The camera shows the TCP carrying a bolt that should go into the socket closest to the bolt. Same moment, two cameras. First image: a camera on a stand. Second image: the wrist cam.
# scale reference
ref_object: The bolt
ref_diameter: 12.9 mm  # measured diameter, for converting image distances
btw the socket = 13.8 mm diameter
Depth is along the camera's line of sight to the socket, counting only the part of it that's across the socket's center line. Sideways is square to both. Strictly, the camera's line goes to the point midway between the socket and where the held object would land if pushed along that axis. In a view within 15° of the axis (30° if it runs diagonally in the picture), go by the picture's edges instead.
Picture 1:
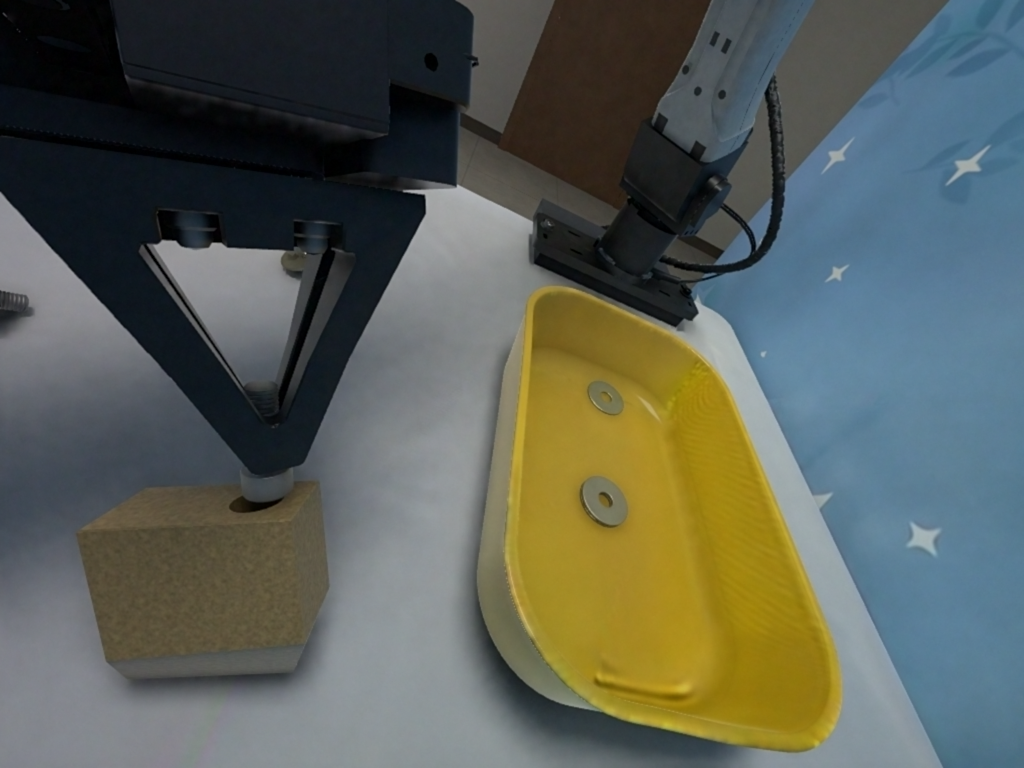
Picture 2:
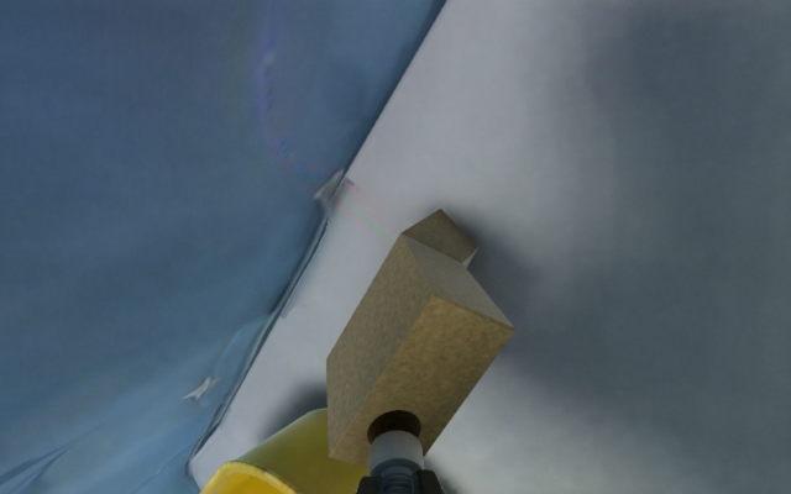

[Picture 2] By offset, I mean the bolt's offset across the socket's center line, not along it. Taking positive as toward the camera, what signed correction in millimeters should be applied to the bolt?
+3 mm

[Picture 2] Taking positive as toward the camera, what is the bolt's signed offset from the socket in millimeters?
-3 mm

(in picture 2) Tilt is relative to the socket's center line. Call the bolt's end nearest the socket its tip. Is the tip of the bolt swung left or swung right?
It's swung right.

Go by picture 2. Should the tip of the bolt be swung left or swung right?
It should be swung left.

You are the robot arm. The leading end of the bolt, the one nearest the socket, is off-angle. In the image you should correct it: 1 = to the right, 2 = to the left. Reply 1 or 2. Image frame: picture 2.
2
